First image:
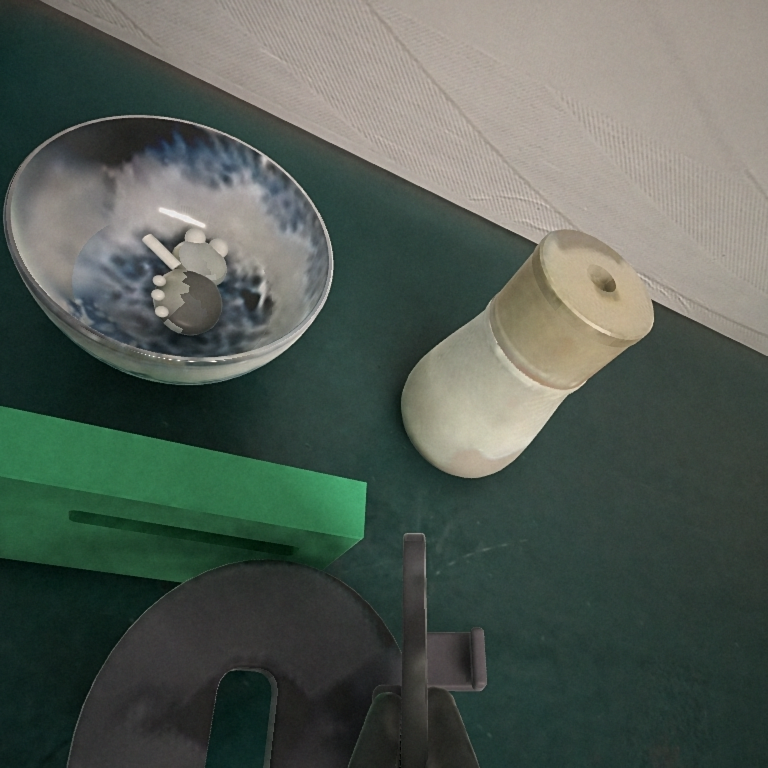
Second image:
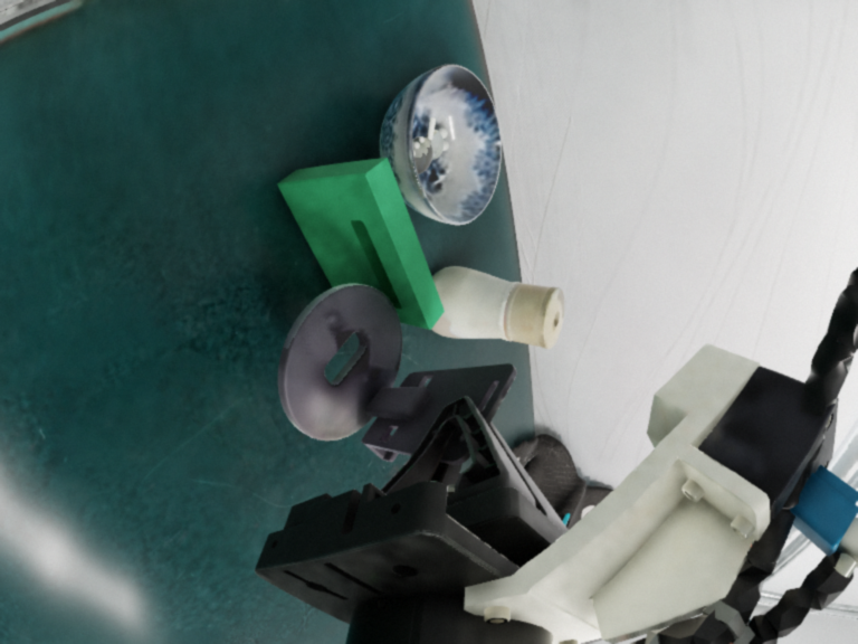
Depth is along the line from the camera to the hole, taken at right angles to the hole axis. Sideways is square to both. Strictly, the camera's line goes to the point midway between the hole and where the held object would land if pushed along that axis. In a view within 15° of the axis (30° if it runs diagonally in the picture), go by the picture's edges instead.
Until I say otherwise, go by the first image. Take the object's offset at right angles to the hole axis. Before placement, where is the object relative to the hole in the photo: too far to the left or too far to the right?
It's too far to the right.
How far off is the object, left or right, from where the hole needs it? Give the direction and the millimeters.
28 mm right
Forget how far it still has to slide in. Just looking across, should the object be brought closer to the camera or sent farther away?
closer
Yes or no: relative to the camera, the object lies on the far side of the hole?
Yes
